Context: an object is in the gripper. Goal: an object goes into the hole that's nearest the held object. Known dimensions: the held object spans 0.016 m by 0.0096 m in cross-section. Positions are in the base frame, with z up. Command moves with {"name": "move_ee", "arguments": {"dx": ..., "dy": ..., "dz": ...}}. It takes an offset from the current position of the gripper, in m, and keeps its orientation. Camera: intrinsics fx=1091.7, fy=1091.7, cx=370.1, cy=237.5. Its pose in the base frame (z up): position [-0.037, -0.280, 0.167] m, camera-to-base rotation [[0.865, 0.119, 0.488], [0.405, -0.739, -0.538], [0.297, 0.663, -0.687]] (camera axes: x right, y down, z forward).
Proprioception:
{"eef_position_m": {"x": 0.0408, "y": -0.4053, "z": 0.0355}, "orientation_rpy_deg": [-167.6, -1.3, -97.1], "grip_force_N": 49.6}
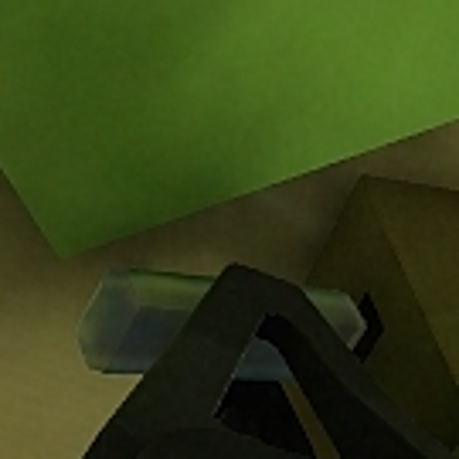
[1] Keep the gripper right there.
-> {"name": "move_ee", "arguments": {"dx": 0.0000, "dy": 0.0000, "dz": 0.0000}}
